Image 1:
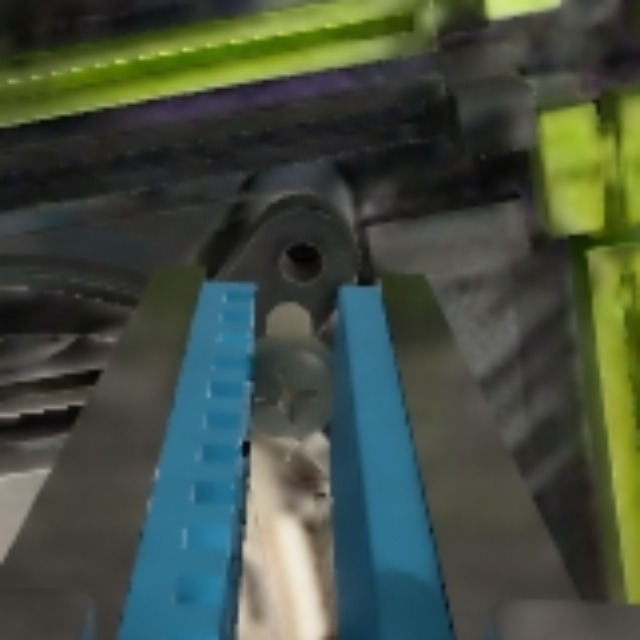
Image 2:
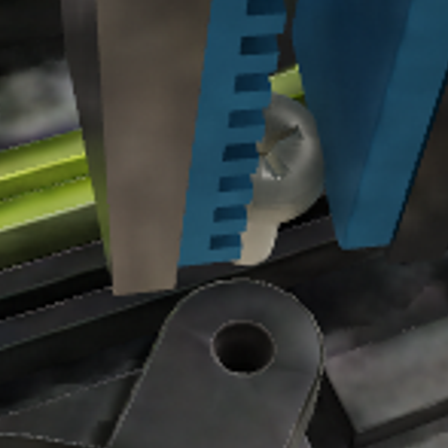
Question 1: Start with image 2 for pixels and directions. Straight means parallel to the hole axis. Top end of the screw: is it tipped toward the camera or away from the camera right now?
toward

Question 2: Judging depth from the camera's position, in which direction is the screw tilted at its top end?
Toward the camera's position

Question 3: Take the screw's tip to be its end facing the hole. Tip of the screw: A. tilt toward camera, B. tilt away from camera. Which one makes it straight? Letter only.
A

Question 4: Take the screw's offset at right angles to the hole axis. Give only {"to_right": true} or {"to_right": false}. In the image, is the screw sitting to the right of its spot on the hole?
{"to_right": false}

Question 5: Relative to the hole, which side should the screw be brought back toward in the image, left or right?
Right

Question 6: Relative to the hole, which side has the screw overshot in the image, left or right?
Left

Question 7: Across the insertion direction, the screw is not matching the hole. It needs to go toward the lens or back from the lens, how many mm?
Back from the lens, 0.8 mm.

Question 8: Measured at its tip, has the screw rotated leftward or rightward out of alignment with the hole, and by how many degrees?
Leftward, 2°

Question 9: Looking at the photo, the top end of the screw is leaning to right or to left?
right

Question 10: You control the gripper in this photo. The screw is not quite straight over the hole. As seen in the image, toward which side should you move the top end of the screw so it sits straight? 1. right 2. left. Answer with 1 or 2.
2
